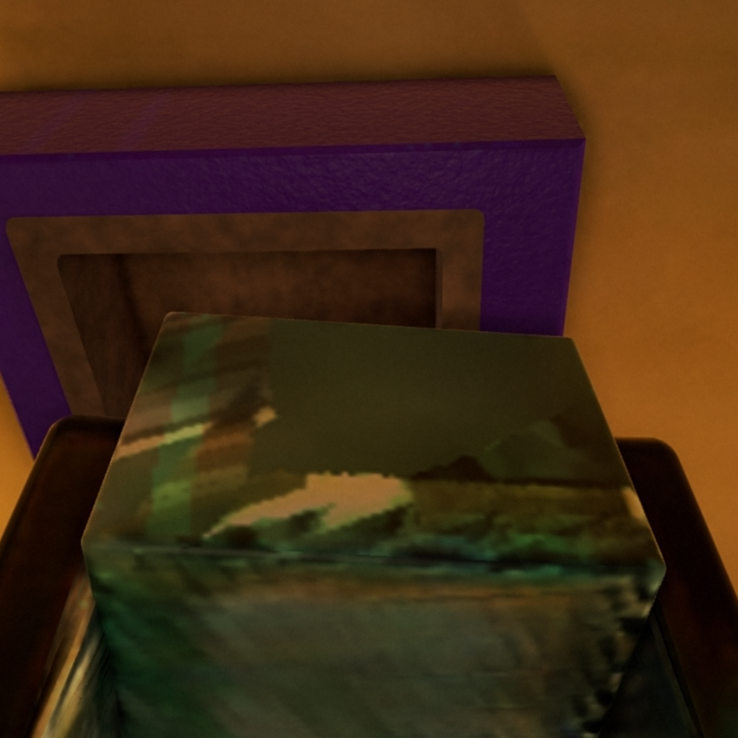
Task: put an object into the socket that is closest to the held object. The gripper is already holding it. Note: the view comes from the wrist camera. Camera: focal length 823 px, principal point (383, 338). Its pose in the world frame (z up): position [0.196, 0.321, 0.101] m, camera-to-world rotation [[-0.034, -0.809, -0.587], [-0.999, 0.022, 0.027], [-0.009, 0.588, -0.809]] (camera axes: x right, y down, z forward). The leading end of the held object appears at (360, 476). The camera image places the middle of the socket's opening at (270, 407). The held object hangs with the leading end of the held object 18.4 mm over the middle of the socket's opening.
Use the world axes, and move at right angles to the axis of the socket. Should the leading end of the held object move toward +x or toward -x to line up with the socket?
-x

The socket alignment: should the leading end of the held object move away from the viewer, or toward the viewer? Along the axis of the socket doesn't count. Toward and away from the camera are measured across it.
away

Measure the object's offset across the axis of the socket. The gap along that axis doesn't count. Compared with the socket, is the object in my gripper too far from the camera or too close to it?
It's too close to the camera.

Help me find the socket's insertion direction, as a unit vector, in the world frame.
[0.00, 0.00, -1.00]

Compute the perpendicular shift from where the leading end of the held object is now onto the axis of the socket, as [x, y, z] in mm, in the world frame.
[-6.0, 12.5, 0.0]

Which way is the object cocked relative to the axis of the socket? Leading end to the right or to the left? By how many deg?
1° left

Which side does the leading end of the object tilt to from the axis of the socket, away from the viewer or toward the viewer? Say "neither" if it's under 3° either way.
neither

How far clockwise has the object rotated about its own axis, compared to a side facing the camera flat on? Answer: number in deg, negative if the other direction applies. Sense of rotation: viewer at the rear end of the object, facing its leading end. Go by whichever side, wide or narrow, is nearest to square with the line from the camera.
3

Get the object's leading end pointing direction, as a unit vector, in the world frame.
[-0.02, 0.02, -1.00]

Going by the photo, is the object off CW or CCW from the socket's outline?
It's off 6° CW.

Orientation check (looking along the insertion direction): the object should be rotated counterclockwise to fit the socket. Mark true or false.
True

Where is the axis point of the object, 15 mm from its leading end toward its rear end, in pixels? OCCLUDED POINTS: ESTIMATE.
(359, 593)

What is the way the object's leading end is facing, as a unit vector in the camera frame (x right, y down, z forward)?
[-0.01, -0.57, 0.82]

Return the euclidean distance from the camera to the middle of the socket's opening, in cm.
10.7 cm

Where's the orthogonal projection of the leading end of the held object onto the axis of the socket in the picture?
(250, 517)

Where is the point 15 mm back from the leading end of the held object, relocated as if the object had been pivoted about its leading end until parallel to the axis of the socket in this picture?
(355, 595)

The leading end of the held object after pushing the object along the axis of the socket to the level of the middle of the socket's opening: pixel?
(365, 368)
